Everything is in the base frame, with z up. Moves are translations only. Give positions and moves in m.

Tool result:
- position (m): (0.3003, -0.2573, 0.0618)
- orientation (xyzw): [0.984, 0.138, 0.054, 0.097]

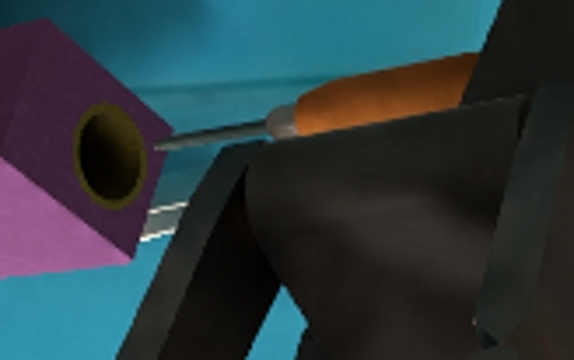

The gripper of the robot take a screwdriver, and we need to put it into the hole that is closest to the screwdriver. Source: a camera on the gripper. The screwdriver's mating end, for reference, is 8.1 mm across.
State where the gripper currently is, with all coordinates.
(0.3003, -0.2573, 0.0618)
